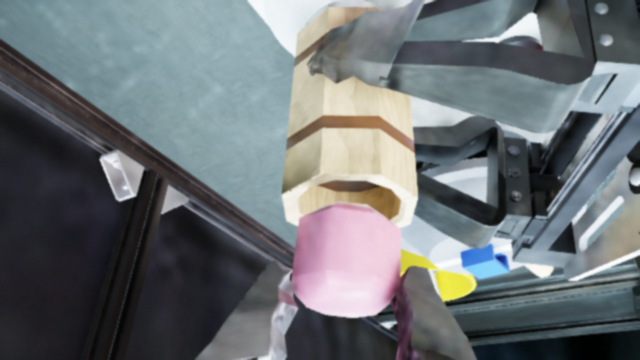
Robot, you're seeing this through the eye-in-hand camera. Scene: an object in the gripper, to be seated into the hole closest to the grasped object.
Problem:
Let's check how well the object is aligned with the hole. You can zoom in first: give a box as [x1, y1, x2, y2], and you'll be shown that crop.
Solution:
[140, 40, 460, 360]
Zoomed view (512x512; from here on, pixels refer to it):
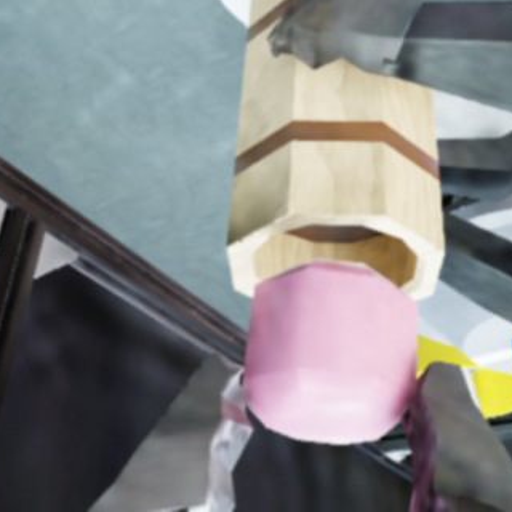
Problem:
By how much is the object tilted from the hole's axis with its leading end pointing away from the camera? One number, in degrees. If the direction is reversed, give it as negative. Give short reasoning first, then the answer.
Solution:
If it were straight, the object would be seen about 61° from end-on
It's seen about 64° from end-on
Its rear end leans 64 - 61 = 3° away from the camera, so its leading end points toward the camera
=> -3
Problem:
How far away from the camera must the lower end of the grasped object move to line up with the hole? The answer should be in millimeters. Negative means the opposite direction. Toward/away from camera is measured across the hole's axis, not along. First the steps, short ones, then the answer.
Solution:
Leading end at (334, 284), hole at (333, 272)
Gap along the axis ≈ 12.7 mm
Pushed straight in, it lands at (335, 222)
Its miss has a component of 49.6 px toward the camera
Scale that way ≈ 2.69 px/mm
Offset = 49.6 / 2.69 = 18.4 mm
=> 18.4
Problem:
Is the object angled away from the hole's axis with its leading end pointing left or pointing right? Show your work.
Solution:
Leading end at (334, 284)
20 mm back along its center line: (326, 396)
If it were straight, that would be at (333, 395)
The difference has a component of 7.6 px left
At about 6.27 px/mm, that's 7.6 / 6.27 = 1.2 mm
Its rear end leans asin(1.2 / 20) = 3° that way, so its leading end points right
=> Right
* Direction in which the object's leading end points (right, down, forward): [0.10, -0.86, 0.50]
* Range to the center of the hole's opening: 15.8 cm
